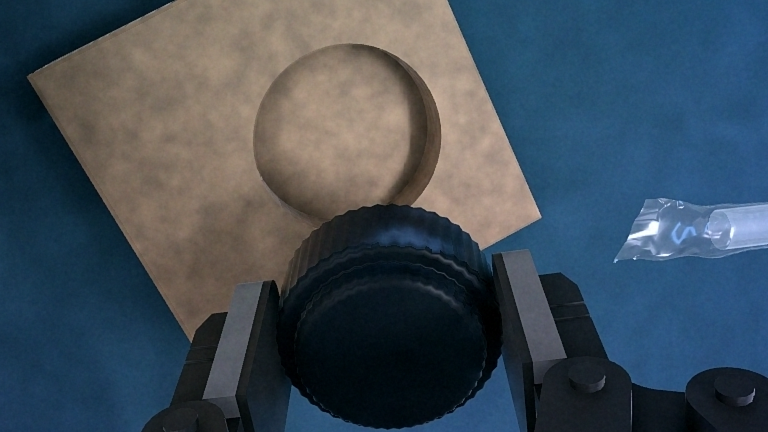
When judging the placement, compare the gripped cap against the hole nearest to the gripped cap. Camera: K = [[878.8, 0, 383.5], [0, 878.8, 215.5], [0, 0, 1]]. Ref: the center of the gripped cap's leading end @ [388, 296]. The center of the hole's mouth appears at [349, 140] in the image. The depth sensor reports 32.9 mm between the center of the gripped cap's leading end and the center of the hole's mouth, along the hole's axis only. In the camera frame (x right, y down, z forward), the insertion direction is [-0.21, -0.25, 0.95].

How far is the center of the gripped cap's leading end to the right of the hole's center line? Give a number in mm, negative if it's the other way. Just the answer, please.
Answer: 1.6
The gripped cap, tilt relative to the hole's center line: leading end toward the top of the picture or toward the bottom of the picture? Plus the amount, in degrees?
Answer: up, 14°
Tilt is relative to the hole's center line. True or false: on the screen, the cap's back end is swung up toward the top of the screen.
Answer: False
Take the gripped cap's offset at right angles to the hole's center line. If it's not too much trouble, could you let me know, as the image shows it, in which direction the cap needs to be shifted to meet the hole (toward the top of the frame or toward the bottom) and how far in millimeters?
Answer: Toward the top of the frame, 25.4 mm
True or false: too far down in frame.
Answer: True
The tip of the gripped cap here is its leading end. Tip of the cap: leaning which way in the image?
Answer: Right
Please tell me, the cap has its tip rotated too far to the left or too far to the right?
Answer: Too far to the right.
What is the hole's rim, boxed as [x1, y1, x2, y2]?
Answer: [253, 44, 441, 232]
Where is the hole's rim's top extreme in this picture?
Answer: [348, 43]
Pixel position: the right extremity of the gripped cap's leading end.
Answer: [494, 300]
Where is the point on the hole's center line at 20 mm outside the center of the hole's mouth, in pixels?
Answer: [366, 156]
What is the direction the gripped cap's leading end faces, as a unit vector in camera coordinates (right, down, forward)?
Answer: [-0.01, -0.47, 0.88]
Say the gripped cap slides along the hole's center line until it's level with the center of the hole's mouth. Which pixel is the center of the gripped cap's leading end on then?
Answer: [357, 248]
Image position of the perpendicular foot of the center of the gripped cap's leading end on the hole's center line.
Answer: [380, 169]
